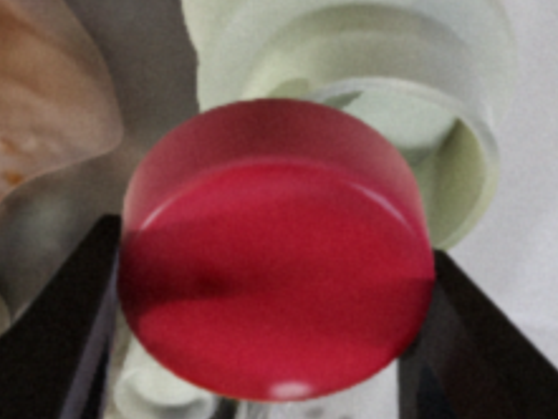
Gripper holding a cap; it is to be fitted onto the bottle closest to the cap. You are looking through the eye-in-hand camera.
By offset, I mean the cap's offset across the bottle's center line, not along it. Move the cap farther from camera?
No

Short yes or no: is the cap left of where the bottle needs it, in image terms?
Yes

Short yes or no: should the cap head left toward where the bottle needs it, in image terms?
No

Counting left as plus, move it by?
-12.8 mm

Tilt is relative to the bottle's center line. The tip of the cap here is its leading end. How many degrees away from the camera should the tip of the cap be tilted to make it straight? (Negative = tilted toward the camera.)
-5°

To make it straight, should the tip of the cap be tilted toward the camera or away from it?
The tip should be tilted 5° toward the camera.

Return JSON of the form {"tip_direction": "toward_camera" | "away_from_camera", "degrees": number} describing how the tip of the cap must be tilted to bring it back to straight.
{"tip_direction": "toward_camera", "degrees": 5}
